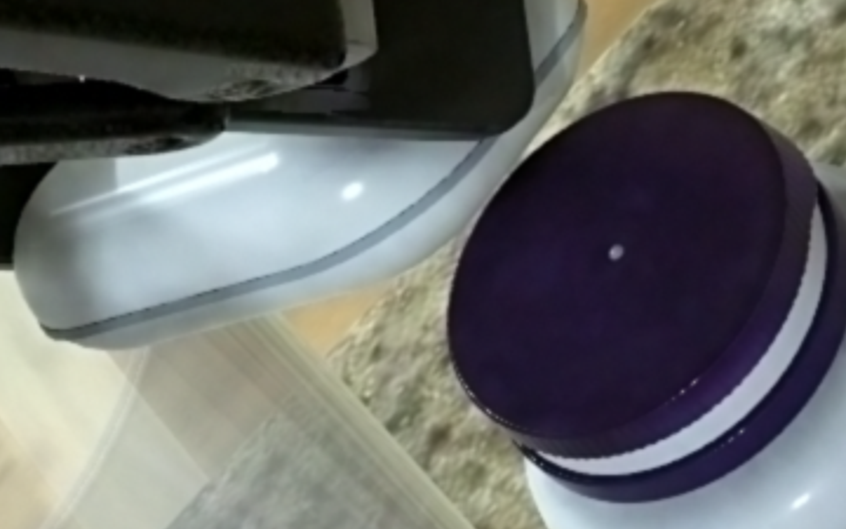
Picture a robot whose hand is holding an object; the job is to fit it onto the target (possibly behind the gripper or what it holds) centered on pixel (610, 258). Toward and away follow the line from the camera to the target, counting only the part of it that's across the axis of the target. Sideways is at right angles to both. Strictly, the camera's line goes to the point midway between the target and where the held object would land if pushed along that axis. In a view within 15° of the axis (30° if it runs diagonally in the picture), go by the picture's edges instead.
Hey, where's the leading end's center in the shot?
(346, 219)
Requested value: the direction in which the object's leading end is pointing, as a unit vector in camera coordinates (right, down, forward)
[0.53, 0.75, 0.40]
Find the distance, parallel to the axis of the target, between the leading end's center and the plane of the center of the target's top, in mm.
12.5 mm
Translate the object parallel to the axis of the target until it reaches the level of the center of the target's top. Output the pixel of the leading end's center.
(418, 281)
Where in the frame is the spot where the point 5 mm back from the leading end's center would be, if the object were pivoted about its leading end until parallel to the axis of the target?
(315, 193)
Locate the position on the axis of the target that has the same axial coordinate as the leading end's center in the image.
(540, 192)
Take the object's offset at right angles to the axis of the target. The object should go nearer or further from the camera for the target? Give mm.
Nearer, 18.4 mm.
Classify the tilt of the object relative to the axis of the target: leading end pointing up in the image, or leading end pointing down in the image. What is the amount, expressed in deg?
down, 12 degrees
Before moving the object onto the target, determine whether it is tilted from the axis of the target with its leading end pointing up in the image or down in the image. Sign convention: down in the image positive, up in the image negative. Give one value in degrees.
12
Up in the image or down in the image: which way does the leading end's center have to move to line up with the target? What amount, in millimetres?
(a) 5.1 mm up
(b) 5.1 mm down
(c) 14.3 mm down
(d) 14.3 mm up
d
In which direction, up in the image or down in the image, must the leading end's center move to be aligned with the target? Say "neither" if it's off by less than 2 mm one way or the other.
up
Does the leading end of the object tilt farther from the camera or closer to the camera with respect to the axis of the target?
closer
